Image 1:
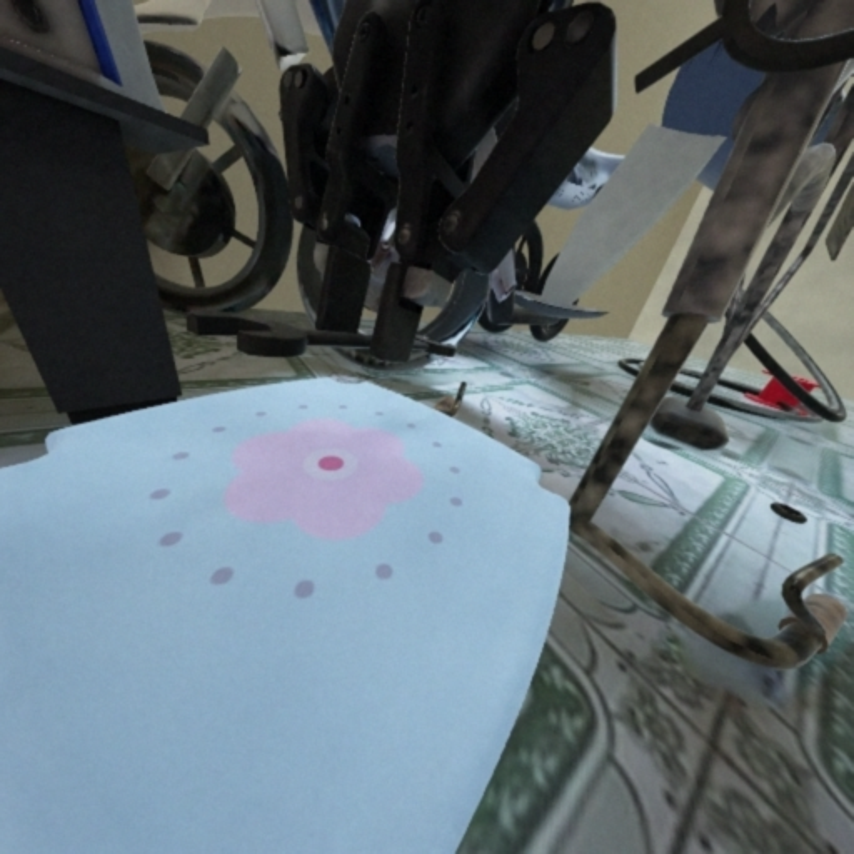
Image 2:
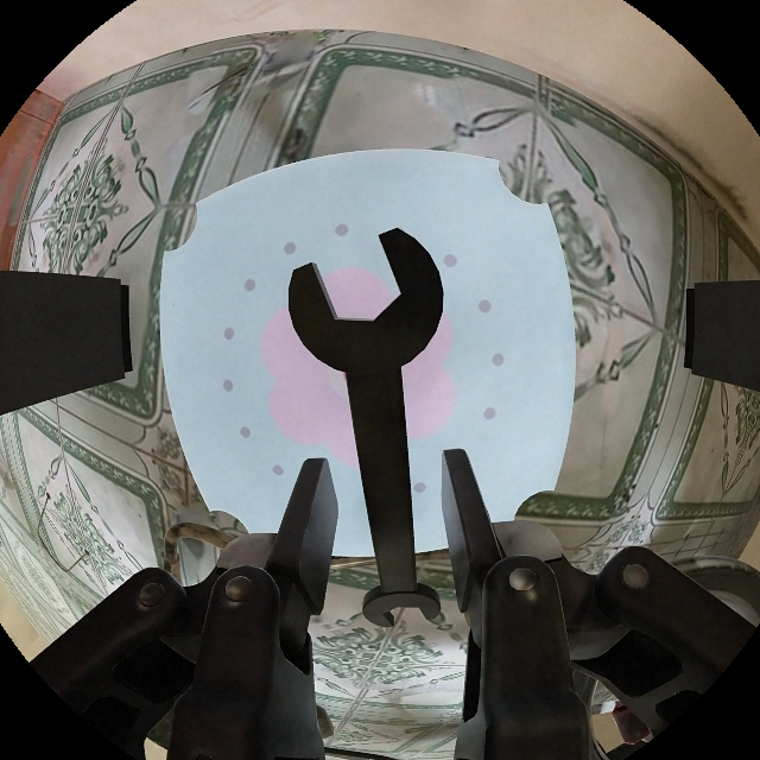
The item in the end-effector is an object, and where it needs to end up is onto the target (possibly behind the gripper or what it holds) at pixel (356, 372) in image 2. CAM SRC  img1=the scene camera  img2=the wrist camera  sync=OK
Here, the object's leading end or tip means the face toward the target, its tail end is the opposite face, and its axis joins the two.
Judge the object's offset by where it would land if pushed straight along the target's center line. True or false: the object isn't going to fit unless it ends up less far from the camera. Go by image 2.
True
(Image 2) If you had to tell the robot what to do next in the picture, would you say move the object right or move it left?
I'd say move it left.
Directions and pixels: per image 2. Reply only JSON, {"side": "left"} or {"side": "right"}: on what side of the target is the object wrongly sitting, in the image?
{"side": "right"}
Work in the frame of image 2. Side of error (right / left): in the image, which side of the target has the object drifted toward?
Right
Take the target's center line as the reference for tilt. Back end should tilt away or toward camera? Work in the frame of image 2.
toward
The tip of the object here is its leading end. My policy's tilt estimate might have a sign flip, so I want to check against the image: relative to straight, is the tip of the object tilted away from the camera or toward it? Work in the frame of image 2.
The tip is tilted toward the camera.
